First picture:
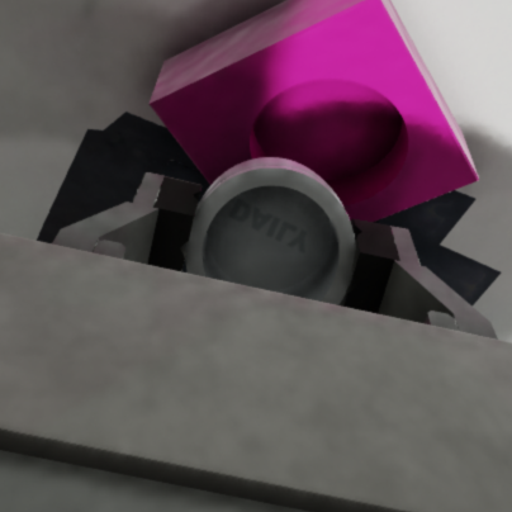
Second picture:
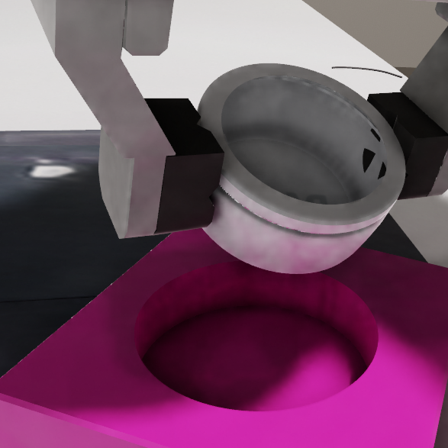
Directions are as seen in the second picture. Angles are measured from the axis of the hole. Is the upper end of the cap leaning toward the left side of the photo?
No

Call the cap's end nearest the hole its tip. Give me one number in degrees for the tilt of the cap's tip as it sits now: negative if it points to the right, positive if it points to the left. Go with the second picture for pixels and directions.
+14°

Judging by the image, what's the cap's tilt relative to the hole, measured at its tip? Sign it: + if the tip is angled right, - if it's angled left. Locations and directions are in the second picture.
-14°

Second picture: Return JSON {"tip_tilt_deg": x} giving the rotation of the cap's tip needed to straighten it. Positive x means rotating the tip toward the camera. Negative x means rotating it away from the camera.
{"tip_tilt_deg": 23}

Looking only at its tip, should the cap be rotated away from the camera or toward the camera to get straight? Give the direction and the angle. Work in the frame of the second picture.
Toward the camera, 23°

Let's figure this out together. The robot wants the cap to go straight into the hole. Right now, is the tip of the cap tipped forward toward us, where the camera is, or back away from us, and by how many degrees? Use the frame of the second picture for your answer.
Back away from us, 23 degrees.

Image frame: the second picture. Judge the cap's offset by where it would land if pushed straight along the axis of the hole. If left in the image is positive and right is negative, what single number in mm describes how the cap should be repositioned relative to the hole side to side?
+1 mm

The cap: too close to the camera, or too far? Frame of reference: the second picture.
Too far
